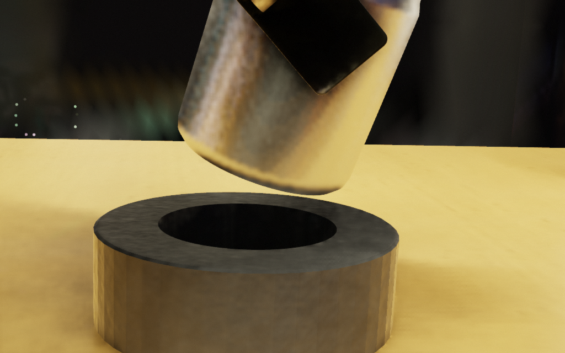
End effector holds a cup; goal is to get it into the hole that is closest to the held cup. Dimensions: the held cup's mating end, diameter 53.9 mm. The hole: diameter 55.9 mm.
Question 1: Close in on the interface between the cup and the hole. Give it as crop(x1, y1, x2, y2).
crop(100, 0, 440, 340)
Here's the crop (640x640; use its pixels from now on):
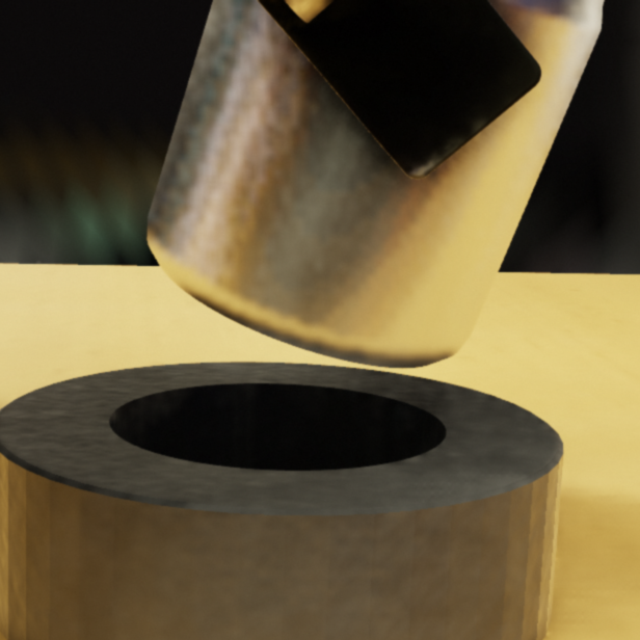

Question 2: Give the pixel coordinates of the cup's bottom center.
[300, 302]

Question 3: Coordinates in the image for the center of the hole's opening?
[278, 422]

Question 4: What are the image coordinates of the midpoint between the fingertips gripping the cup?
[459, 105]

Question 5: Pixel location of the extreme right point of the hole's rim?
[445, 428]

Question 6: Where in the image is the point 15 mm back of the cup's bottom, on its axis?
[332, 215]

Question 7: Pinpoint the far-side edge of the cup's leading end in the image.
[306, 262]

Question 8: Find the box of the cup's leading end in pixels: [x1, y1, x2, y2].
[150, 238, 446, 374]

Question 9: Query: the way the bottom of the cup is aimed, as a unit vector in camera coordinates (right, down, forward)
[-0.34, 0.89, 0.29]

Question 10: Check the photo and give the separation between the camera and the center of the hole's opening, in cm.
24.7 cm

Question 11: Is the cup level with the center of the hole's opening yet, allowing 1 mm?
No

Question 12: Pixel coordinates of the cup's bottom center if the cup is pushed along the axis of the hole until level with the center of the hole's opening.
[295, 440]

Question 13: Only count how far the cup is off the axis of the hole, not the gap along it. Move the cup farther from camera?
Yes

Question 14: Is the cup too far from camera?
No

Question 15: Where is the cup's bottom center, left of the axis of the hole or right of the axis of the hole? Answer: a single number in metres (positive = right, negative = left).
0.003

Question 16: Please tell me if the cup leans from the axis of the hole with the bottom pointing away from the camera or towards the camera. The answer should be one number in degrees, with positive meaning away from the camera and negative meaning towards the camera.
7.4

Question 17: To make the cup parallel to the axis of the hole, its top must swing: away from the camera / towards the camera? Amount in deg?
7.4 degrees away

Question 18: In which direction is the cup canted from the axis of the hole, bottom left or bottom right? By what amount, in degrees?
16.9 degrees left

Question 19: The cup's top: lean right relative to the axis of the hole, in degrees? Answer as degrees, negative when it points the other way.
16.9
